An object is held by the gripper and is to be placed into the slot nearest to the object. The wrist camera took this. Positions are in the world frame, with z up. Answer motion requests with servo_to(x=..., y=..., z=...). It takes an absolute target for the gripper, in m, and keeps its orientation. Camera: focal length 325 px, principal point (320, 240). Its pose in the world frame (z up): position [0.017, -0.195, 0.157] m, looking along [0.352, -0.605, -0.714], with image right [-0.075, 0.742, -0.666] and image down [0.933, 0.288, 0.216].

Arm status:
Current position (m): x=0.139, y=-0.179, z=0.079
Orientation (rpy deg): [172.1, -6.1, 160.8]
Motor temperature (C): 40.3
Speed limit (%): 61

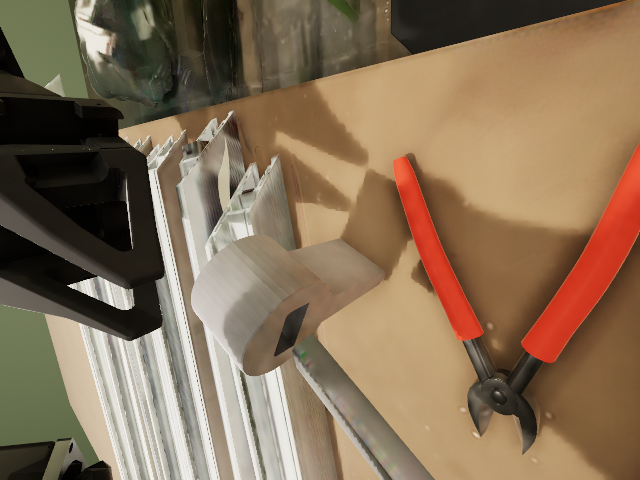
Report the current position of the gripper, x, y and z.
x=0.139, y=-0.179, z=0.079
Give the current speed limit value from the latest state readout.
61%
